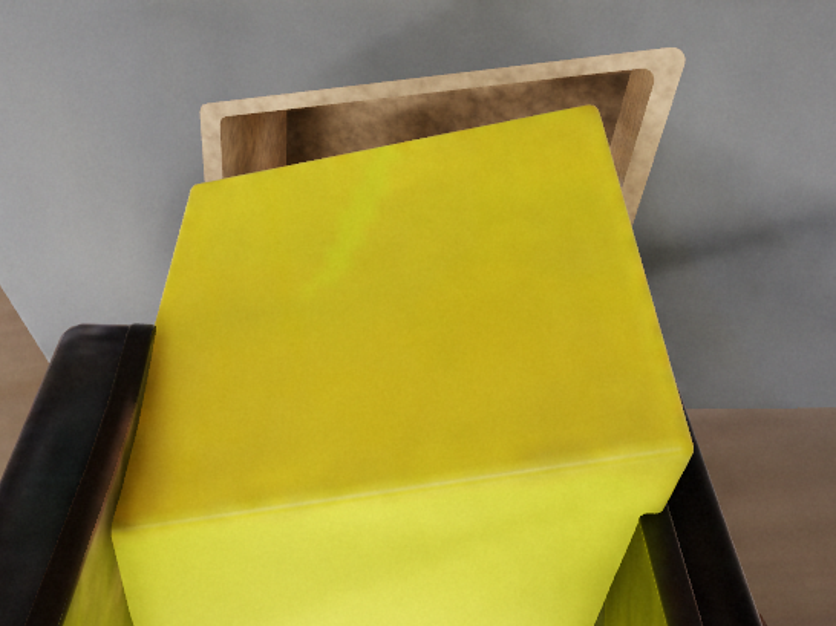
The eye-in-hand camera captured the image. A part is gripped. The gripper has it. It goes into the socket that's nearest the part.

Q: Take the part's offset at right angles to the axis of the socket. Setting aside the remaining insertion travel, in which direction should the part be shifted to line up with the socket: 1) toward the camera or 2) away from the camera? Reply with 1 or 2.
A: 2
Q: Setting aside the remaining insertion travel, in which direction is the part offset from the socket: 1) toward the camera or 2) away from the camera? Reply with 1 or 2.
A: 1
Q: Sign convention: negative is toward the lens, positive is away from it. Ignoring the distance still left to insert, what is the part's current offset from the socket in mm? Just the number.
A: -0.9
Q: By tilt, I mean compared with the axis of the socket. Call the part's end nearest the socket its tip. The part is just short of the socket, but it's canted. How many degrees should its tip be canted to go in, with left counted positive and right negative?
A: -12°
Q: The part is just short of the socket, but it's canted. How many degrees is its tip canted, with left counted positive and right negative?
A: +12°
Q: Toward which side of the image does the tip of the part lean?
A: Left
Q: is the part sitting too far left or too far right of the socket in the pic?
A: too far left
